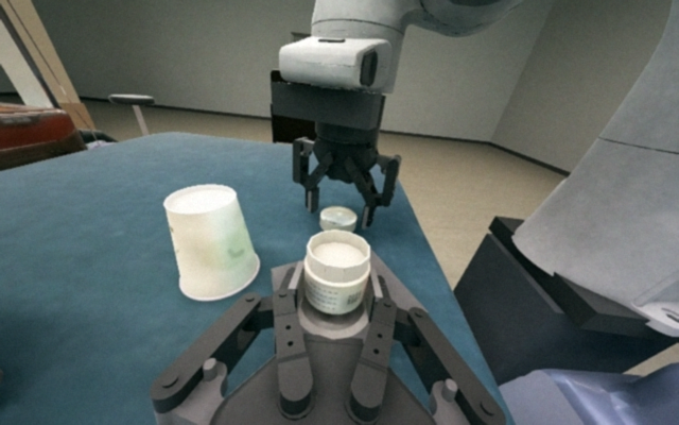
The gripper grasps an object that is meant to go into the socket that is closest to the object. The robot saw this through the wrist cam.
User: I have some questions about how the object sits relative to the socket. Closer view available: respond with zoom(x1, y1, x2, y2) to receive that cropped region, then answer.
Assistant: zoom(250, 210, 400, 360)
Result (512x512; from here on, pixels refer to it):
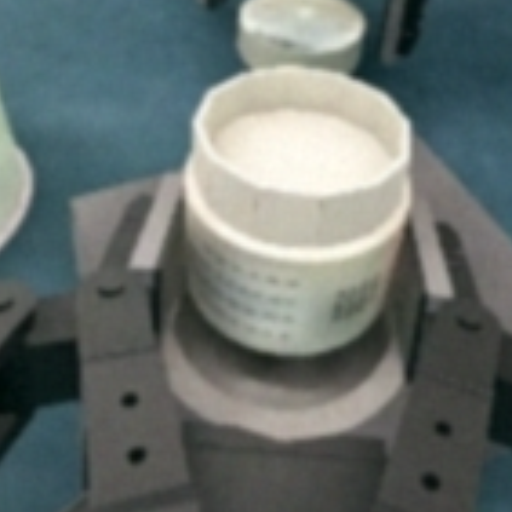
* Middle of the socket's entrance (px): (283, 298)
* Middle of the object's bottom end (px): (287, 271)
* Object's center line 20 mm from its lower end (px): (294, 208)
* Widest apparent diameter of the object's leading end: 199 px
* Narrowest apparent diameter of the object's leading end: 153 px
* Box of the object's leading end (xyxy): [187, 203, 386, 358]
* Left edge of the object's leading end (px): (190, 258)
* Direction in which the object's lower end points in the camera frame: [-0.09, 0.90, 0.43]
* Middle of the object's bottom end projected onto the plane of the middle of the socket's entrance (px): (286, 279)
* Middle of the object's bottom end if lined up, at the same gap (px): (284, 290)

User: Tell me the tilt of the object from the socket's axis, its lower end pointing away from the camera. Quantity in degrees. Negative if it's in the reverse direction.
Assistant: -6

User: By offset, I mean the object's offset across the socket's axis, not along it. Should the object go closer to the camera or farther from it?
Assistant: Closer

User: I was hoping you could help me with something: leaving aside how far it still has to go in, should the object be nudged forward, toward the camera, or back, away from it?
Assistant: forward
